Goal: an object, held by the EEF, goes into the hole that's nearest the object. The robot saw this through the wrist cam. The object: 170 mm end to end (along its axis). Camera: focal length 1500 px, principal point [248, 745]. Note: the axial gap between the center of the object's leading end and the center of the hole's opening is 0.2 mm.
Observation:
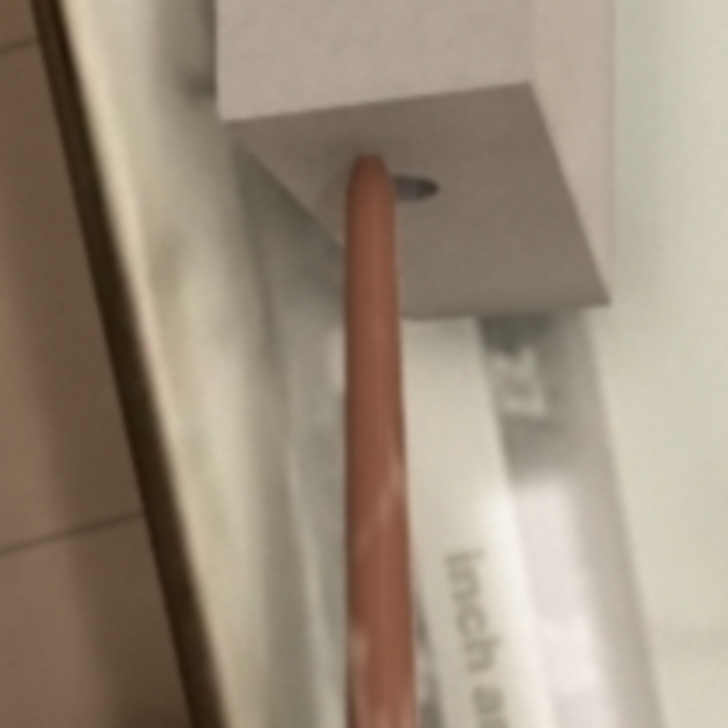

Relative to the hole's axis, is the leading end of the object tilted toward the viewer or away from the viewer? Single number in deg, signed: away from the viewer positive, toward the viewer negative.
-8
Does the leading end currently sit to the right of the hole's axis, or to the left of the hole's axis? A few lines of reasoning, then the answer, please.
Leading end at [368, 157], hole at [395, 190]
Gap along the axis ≈ 0.2 mm
Pushed straight in, it lands at [368, 153]
Its miss has a component of 25.9 px to the left
Scale that way ≈ 15.56 px/mm
Offset = 25.9 / 15.56 = 1.7 mm
So: Left
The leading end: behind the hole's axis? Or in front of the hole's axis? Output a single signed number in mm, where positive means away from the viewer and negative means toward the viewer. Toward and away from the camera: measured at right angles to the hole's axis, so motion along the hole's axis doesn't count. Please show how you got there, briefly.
Leading end at [368, 157], hole at [395, 190]
Gap along the axis ≈ 0.2 mm
Pushed straight in, it lands at [368, 153]
Its miss has a component of 37.4 px toward the viewer
Scale that way ≈ 5.05 px/mm
Offset = 37.4 / 5.05 = 7.4 mm
So: -7.4
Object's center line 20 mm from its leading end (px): [376, 483]
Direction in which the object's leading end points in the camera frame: [-0.04, -0.98, -0.19]
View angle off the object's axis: 80 degrees
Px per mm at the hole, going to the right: 15.0
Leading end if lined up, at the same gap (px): [395, 193]
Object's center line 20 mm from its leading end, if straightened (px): [371, 481]
